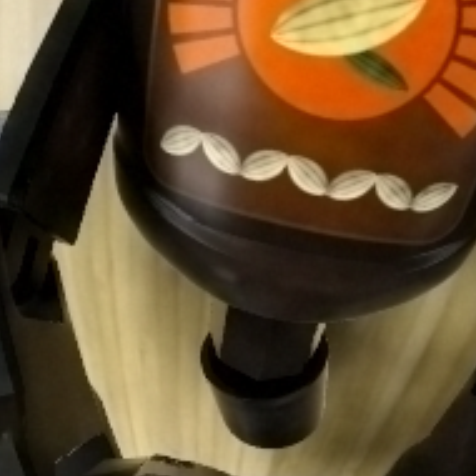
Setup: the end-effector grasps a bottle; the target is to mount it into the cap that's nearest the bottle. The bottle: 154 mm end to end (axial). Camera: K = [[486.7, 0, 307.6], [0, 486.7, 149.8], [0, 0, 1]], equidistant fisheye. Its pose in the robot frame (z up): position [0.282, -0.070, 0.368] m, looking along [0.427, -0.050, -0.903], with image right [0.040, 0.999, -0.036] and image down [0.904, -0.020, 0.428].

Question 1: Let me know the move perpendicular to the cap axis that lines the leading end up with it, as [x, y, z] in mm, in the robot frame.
[0.0, -0.4, 0.0]

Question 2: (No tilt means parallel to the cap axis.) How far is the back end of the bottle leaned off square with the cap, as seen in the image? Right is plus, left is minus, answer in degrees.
14°

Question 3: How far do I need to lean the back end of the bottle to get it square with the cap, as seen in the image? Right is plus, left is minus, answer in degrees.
-14°

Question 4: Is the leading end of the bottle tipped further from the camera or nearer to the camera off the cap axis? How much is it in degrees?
further, 5°

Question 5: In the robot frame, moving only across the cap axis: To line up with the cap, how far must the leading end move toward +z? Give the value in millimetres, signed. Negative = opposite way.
0.0

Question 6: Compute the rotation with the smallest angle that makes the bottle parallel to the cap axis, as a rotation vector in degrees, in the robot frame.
[0, -2, 15]

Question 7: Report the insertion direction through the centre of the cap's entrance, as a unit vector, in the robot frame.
[1.00, 0.00, 0.00]

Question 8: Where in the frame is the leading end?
(263, 336)

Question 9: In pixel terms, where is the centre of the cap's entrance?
(263, 348)

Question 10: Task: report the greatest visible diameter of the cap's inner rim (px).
113 px

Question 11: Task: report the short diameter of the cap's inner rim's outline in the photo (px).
82 px

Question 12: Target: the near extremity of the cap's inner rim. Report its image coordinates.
(270, 393)

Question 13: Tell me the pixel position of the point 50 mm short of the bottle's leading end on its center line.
(308, 155)

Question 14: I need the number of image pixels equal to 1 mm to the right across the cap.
4.1

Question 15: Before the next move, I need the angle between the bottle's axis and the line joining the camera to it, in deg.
40°

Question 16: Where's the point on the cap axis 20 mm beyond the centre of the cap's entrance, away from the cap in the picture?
(254, 288)

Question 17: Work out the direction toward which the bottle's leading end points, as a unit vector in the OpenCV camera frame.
[-0.21, 0.86, 0.46]

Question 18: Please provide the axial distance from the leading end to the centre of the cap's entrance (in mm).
4.3 mm

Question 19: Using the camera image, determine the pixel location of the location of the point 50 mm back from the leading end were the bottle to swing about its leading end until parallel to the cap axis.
(238, 144)

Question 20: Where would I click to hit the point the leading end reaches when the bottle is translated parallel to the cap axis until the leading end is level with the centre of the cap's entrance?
(265, 348)

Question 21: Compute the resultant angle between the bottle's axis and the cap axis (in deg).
15°
